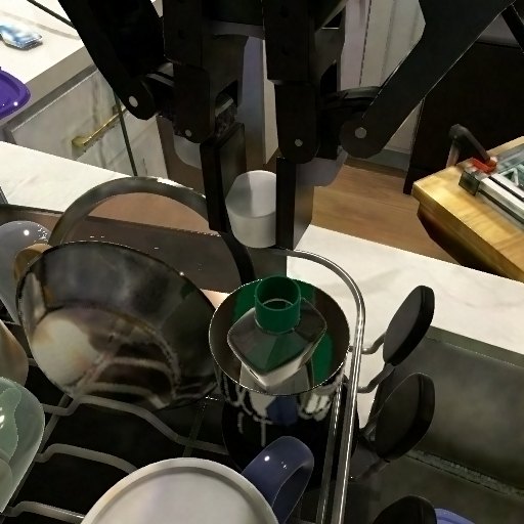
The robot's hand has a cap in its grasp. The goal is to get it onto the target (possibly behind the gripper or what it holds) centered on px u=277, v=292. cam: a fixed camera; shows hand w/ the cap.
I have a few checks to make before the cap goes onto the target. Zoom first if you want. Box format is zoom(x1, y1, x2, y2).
zoom(150, 120, 350, 320)
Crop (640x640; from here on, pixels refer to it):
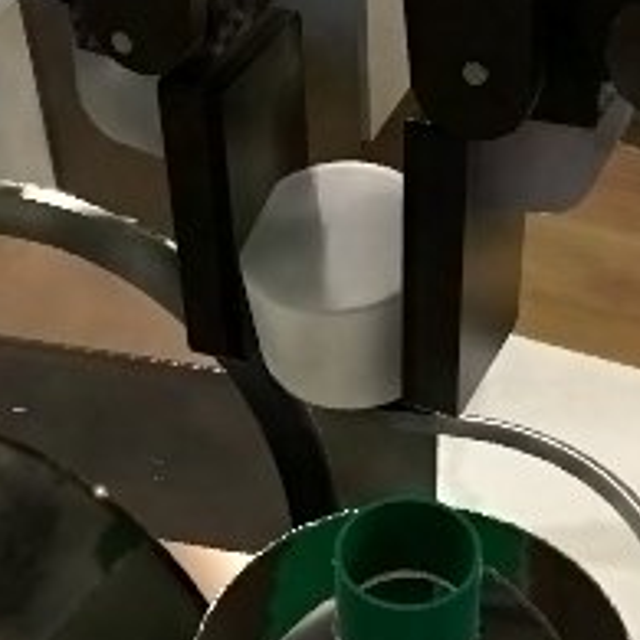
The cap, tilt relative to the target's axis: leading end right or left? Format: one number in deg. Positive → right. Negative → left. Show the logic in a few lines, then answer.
Leading end at (355, 331)
10 mm back along its center line: (346, 279)
If it were straight, that would be at (353, 268)
The difference has a component of 7.1 px left
At about 8.58 px/mm, that's 7.1 / 8.58 = 0.8 mm
Its tail end leans asin(0.8 / 10) = 5° that way, so its leading end points right
So: +5
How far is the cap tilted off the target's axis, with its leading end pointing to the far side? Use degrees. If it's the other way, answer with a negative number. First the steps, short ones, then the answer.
If it were straight, the cap would be seen about 48° from end-on
It's seen about 38° from end-on
Its tail end leans 48 - 38 = 10° to the near side, so its leading end points to the far side
So: +10
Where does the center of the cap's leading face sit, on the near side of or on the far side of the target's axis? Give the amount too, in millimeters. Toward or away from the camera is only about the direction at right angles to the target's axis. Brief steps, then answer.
Leading end at (355, 331), target at (407, 550)
Gap along the axis ≈ 35.7 mm
Pushed straight on, it lands at (362, 521)
Its miss has a component of 29.7 px to the far side
Scale that way ≈ 5.56 px/mm
Offset = 29.7 / 5.56 = 5.3 mm
So: far side, 5.3 mm
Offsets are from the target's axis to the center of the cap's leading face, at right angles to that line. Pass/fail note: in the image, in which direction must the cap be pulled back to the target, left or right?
Right
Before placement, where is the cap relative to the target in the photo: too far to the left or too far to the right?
It's too far to the left.
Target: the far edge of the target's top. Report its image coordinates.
(406, 495)
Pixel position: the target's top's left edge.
(333, 552)
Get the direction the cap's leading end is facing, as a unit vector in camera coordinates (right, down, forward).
[0.11, 0.54, 0.83]
